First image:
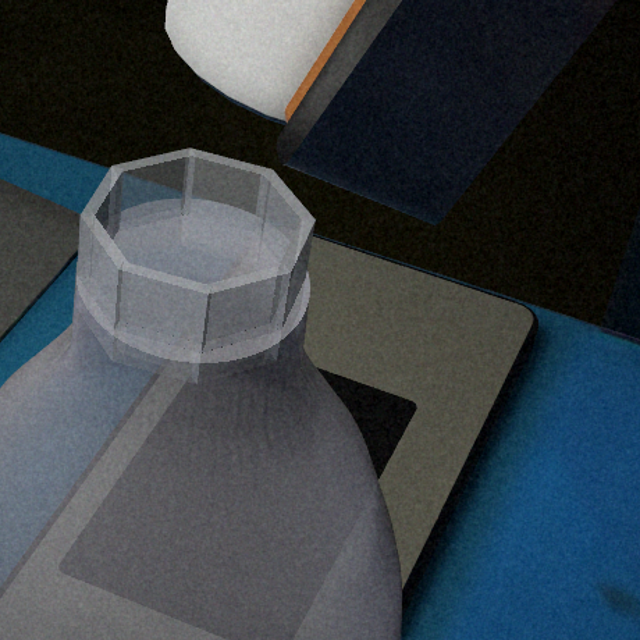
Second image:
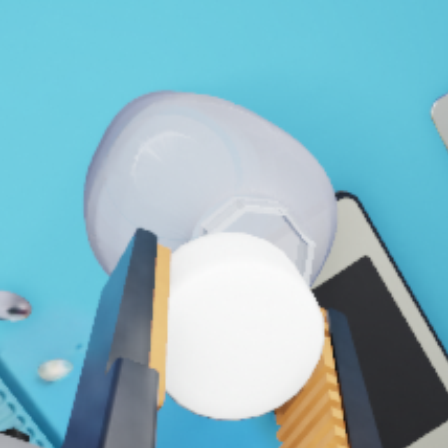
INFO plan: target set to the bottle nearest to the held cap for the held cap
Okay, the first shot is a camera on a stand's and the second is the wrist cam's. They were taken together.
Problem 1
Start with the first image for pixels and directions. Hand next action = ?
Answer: Tilt the held cap's back end 8.0° left and 5.4° towards the camera, pivoting on its leading end. Shift the held cap 10.1 mm left and 7.2 mm away from the camera. Then guide it straight on.
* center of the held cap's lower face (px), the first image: [321, 60]
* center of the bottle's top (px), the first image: [199, 216]
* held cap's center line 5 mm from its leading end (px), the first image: [336, 11]
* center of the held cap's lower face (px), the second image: [223, 307]
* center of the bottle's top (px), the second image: [259, 261]
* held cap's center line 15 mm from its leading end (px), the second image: [237, 343]
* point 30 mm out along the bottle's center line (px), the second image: [294, 293]
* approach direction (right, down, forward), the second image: [-0.13, -0.25, 0.96]
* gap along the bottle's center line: 24.8 mm
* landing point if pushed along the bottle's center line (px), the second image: [203, 278]
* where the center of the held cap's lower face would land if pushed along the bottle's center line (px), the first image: [291, 270]
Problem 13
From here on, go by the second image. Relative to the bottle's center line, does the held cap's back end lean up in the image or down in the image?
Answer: down
